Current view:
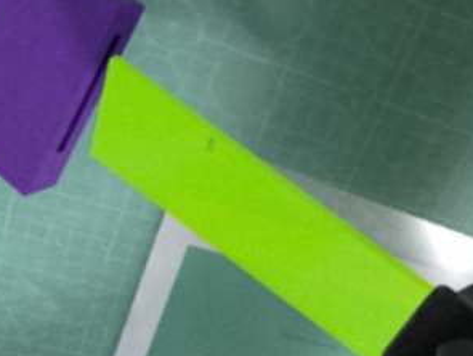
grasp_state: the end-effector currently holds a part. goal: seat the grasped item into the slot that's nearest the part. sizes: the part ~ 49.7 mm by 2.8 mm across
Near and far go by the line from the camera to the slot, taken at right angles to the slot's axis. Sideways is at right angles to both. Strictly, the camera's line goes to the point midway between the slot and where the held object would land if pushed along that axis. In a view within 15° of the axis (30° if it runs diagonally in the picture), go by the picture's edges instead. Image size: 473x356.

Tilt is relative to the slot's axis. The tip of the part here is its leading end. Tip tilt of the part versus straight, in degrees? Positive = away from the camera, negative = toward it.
-4°
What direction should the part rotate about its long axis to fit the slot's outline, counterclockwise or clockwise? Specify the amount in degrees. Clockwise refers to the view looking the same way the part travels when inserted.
clockwise, 22°
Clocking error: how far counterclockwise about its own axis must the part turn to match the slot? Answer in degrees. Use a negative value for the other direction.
-22
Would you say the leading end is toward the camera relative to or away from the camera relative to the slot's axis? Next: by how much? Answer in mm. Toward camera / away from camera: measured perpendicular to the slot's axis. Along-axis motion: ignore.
0 mm
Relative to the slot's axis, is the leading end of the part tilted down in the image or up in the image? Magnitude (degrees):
down, 3°
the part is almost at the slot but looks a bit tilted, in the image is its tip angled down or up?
its tip is angled down.
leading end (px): (101, 107)
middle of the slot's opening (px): (87, 95)
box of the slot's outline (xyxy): [55, 34, 121, 153]
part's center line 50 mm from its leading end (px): (219, 194)
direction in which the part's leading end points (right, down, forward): [-0.81, -0.58, 0.06]
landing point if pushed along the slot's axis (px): (87, 96)
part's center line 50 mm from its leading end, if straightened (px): (212, 198)
